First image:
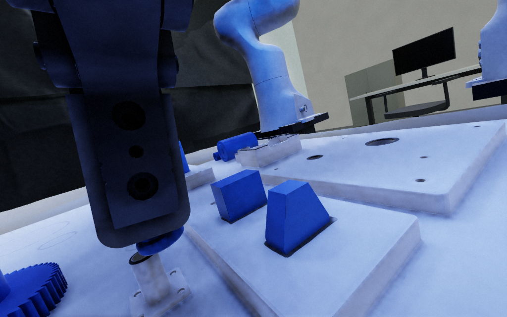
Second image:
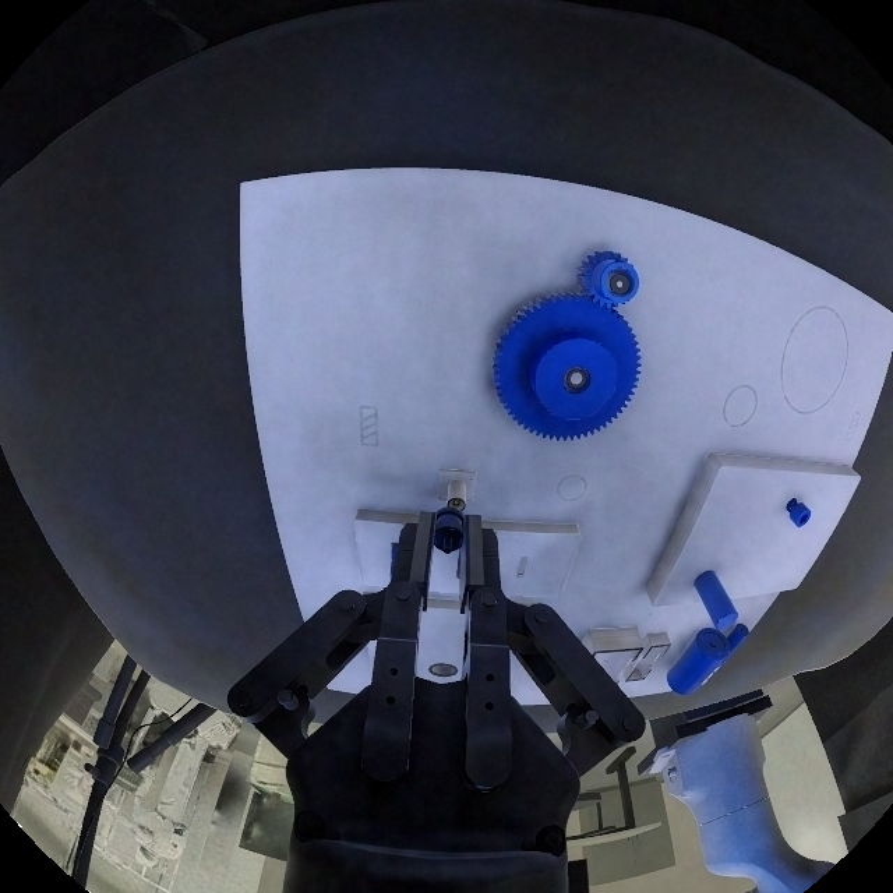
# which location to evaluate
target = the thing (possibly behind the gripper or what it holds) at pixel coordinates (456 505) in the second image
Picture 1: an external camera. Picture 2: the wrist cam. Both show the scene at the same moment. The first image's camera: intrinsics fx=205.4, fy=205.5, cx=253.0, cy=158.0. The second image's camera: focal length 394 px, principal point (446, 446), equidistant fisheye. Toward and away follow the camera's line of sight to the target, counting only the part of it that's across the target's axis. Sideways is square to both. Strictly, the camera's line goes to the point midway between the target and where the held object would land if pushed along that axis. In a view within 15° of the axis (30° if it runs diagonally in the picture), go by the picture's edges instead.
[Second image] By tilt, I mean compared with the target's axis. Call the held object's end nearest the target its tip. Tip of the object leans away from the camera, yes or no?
Yes
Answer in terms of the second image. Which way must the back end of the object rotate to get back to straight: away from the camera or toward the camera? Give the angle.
Away from the camera, 5°
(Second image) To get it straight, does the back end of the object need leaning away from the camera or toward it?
Away from the camera
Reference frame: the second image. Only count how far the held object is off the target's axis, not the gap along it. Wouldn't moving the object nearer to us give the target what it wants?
Yes
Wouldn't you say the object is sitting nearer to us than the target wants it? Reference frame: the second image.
No
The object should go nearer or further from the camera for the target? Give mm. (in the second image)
Nearer, 6.7 mm.
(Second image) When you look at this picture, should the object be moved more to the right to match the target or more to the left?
right
